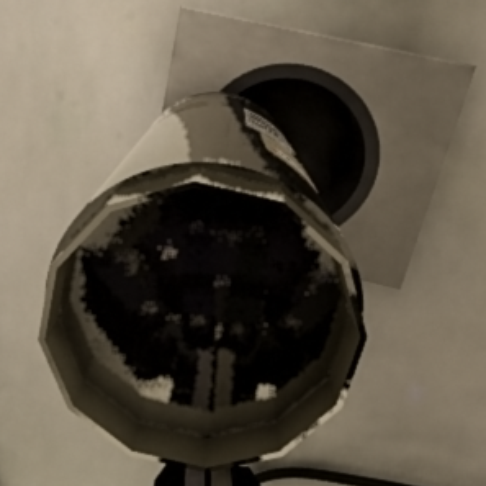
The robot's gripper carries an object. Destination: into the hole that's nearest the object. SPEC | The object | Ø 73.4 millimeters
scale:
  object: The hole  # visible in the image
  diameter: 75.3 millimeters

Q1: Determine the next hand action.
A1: Tilt the object's tail end 6 deg left, pivoting on its leading end. Shift the object 33 mm right and 5 mm up in the image. Then guide it straight in.
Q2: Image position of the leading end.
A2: (215, 168)
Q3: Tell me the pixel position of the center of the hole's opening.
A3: (284, 156)
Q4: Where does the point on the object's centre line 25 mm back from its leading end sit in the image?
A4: (214, 184)
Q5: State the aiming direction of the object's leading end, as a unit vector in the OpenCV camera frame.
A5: [0.03, -0.24, 0.97]
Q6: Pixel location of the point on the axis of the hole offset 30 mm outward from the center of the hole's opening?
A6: (285, 173)
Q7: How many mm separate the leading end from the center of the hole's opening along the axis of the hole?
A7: Hard to tell from nearly end-on: about 0 to 18 mm. A look from the side would help.
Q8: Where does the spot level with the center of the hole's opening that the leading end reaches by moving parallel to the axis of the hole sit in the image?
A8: (217, 164)
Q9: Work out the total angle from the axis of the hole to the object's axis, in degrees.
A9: 6
